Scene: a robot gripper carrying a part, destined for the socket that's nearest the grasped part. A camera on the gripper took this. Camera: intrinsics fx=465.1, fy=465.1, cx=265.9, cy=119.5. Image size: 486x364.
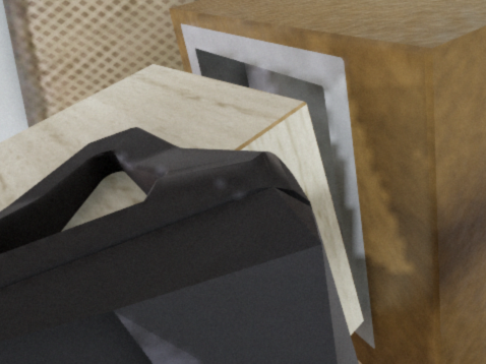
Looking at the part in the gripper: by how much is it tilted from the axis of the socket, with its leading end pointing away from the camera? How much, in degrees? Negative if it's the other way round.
2

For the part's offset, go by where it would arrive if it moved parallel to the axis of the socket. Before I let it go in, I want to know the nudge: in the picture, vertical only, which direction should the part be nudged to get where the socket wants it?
Up

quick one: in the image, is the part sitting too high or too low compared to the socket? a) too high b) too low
b

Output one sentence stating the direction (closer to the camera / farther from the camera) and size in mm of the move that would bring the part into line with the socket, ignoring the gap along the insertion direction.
Move it 12 mm farther from the camera.

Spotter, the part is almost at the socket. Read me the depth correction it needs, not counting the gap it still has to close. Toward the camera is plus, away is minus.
-12 mm

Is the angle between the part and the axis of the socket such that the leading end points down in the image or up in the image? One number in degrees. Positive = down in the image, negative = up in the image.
-10
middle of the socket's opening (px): (266, 167)
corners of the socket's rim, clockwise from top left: (194, 47), (323, 86), (352, 312), (234, 212)
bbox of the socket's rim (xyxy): [194, 47, 352, 312]
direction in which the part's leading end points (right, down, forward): [0.72, -0.49, 0.48]
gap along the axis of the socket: 13 mm
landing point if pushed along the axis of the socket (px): (281, 168)
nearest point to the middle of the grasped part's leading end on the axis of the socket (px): (238, 181)
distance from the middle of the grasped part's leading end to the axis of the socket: 12 mm
